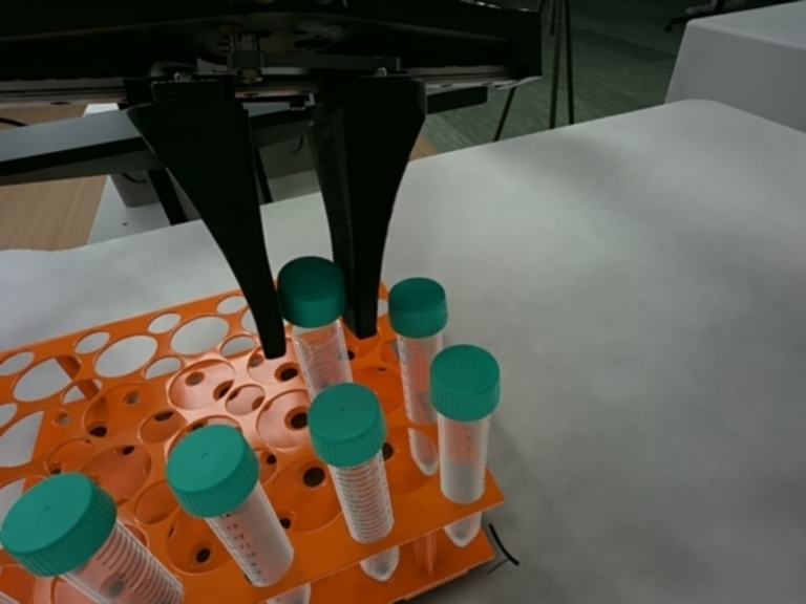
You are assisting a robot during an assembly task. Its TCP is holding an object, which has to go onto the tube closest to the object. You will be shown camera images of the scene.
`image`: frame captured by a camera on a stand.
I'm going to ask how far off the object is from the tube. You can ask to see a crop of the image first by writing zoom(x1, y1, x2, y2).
zoom(270, 240, 380, 350)
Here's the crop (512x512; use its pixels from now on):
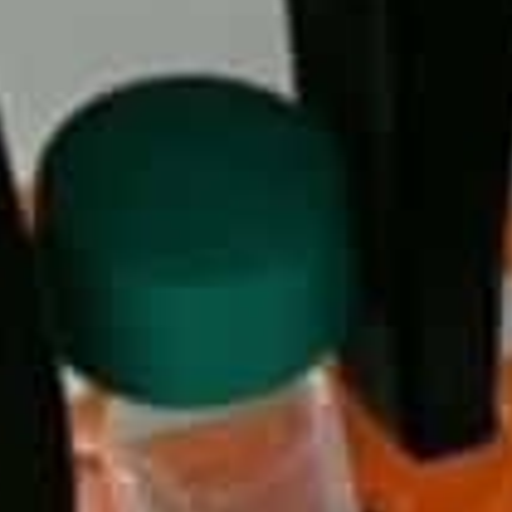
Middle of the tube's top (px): (216, 417)
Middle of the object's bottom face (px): (194, 290)
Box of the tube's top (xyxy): [100, 338, 334, 503]
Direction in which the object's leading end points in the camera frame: [-0.12, 0.66, 0.74]
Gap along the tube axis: 0.0095 m
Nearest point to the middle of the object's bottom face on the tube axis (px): (190, 316)
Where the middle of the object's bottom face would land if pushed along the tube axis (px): (220, 391)

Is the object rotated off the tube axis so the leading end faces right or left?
Left

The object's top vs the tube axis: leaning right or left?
Right

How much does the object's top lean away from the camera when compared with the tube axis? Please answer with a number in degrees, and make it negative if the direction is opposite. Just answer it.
-10.4

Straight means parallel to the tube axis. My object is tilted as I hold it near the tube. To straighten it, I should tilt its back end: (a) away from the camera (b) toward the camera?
a

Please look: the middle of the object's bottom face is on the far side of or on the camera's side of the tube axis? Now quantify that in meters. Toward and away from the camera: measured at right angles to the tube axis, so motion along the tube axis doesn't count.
Far side, 0.0026 m

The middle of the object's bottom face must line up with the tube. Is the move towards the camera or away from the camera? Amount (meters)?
Towards, 0.0026 m

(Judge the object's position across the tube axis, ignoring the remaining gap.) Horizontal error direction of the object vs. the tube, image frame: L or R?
R

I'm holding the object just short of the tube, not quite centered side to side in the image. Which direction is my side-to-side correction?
Leftward.
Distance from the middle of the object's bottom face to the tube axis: 0.0027 m
